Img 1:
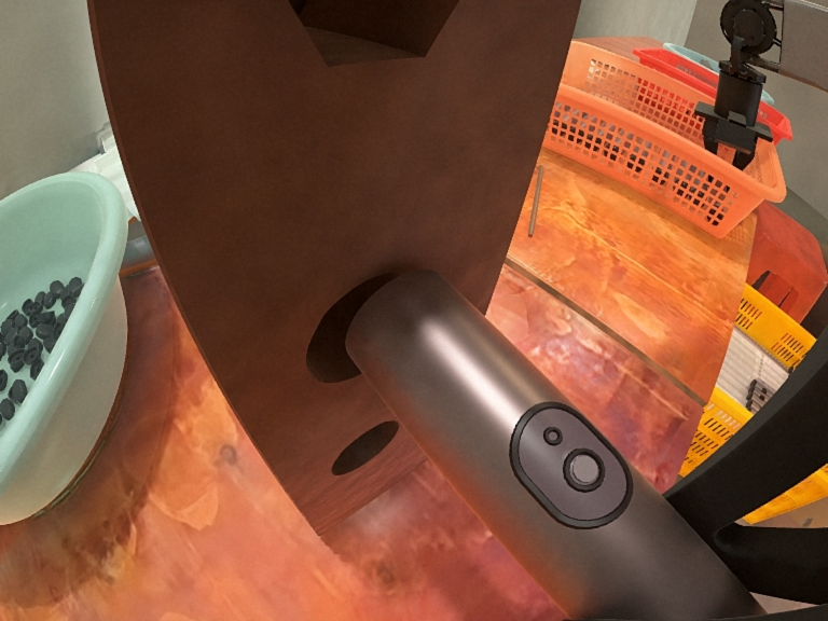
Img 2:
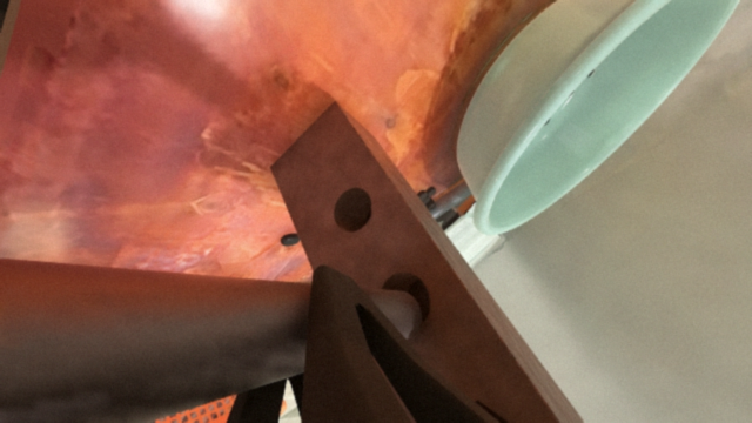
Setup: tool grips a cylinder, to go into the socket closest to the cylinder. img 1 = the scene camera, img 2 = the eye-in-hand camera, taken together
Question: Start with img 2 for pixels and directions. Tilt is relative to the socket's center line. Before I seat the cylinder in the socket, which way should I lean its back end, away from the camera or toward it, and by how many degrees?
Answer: Away from the camera, by 3 degrees.
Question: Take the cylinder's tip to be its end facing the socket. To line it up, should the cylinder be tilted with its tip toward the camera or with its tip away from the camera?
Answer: Tilt it 3° with its tip toward the camera.
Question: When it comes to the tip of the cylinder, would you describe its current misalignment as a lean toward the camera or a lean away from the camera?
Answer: Away
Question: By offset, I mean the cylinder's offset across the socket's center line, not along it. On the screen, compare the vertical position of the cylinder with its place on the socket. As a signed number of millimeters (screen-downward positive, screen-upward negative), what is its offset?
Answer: +6.4 mm
